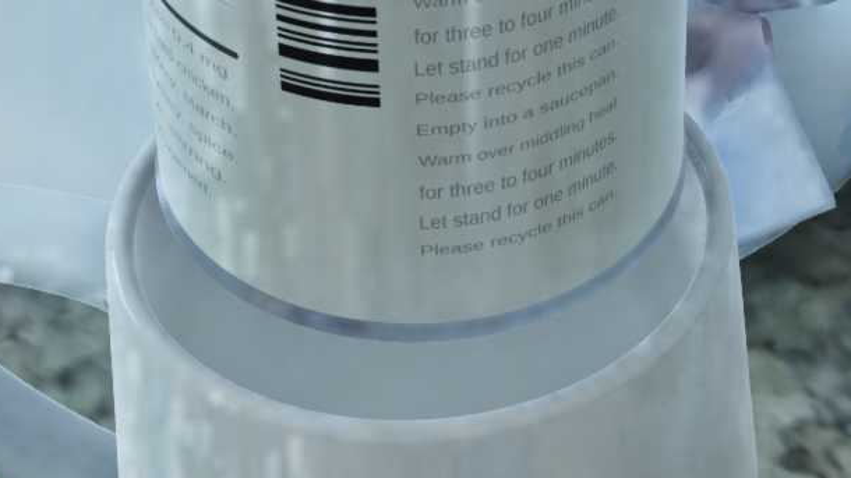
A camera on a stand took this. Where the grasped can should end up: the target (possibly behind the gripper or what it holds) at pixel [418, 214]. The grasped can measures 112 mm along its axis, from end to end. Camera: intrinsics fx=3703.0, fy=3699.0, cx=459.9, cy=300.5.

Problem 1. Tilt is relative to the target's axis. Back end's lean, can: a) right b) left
a
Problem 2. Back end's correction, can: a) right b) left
b
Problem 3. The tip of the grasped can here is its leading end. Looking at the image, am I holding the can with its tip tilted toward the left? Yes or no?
Yes
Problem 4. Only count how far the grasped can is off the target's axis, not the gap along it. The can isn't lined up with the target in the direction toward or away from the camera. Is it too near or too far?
Too far
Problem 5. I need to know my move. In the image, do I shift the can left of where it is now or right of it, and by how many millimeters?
Left of it, 0.9 mm
